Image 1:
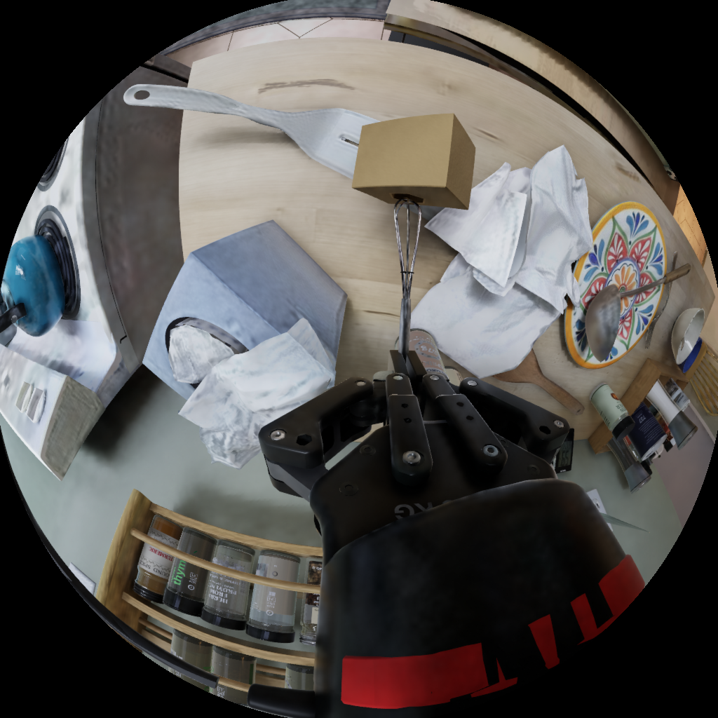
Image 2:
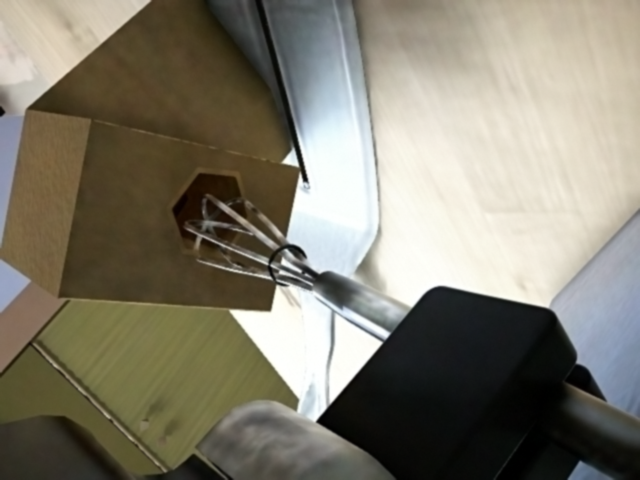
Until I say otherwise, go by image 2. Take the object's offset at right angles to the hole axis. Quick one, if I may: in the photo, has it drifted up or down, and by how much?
Down, 2.6 mm
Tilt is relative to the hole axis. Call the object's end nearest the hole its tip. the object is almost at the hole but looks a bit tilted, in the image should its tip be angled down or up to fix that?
its tip should be angled down.
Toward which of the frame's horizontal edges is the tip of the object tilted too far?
Toward the top edge
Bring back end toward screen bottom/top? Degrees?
Toward screen top, 4°
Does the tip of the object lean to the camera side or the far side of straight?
It leans to the far side, by 10°.
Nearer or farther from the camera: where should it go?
farther
